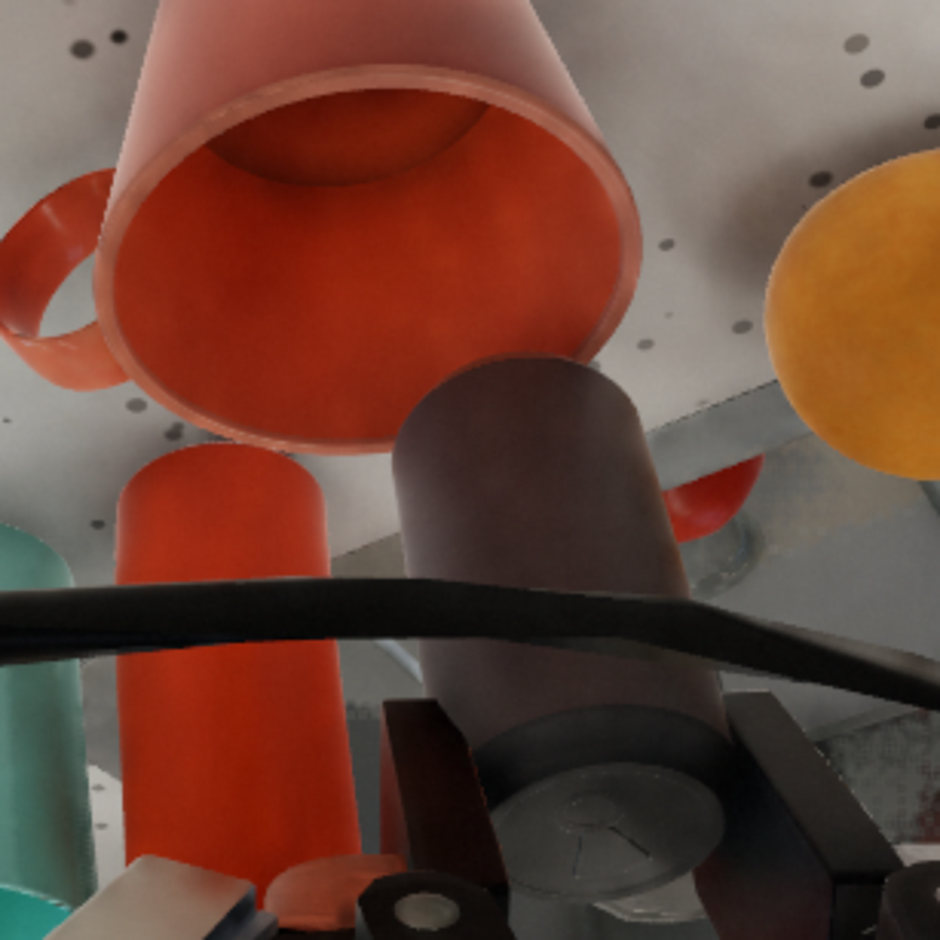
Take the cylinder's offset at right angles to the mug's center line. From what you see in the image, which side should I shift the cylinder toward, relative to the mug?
The left
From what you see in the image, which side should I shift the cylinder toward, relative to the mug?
The left
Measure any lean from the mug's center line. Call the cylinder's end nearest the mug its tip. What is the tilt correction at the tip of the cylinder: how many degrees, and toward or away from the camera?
7° toward the camera
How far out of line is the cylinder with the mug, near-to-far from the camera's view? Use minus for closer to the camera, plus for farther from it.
+19.0 mm
